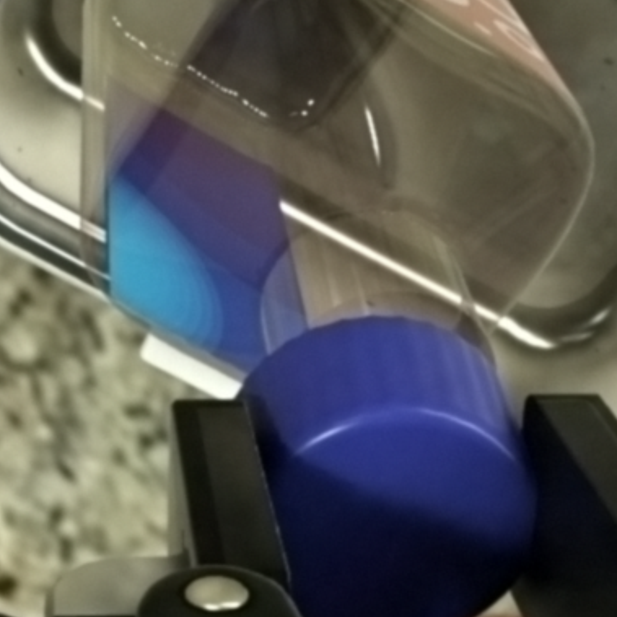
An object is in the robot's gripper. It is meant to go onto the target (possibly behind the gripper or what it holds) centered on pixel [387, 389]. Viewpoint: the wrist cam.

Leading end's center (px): (366, 440)
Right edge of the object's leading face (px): (511, 403)
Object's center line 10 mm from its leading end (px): (381, 496)
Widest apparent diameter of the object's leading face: 294 px
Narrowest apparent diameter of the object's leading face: 236 px
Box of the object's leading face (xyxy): [220, 314, 513, 555]
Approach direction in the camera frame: [0.01, -0.50, 0.87]
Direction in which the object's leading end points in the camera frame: [-0.01, -0.52, 0.85]
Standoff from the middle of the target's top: 17.3 mm
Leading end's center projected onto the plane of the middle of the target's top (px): (345, 359)
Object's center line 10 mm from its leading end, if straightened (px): (380, 493)
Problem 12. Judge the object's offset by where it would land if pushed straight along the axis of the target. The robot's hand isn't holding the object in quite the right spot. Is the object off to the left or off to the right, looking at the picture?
It's off to the left.
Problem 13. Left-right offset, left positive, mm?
3.7 mm
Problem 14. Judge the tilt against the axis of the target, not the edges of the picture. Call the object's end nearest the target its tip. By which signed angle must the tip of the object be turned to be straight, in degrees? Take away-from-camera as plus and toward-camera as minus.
+2°
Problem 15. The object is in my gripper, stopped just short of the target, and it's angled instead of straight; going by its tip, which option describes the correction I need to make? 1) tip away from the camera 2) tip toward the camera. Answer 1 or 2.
1
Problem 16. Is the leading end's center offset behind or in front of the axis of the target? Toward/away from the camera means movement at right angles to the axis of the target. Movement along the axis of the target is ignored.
In front
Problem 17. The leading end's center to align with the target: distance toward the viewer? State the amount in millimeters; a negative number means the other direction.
-5.4
